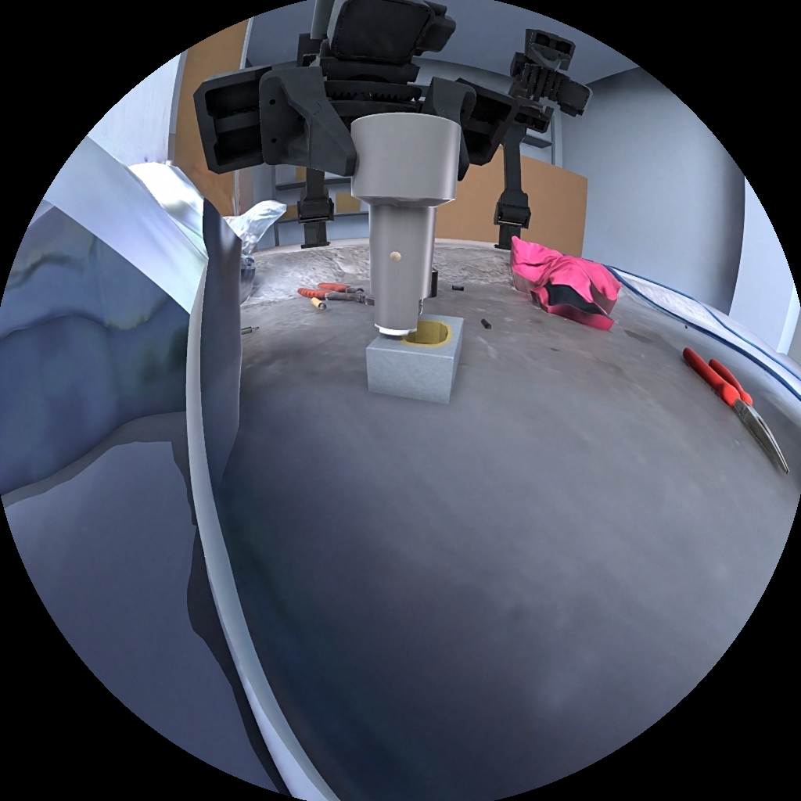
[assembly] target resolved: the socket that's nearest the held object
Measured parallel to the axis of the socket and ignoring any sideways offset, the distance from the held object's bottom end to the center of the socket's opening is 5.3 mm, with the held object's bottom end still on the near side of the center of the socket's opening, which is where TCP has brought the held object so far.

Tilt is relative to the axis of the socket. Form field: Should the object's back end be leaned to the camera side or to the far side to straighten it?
The back end should be leaned 10° to the far side.

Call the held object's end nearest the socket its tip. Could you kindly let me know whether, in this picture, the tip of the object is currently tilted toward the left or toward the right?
The tip is tilted toward the left.

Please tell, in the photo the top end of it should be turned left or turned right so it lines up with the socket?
left

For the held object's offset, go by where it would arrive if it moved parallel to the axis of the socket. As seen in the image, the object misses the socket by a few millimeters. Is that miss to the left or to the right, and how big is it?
To the left, 13.2 mm

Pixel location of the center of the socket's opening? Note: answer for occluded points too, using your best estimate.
(425, 331)

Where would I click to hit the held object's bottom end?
(399, 321)

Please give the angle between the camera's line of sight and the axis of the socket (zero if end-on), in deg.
71°

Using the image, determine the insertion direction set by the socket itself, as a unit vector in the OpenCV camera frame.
[0.00, 0.83, 0.55]

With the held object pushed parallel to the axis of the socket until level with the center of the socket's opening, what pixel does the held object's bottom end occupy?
(399, 330)

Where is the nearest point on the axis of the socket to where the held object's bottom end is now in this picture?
(425, 321)

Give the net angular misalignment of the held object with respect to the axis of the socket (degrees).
10°
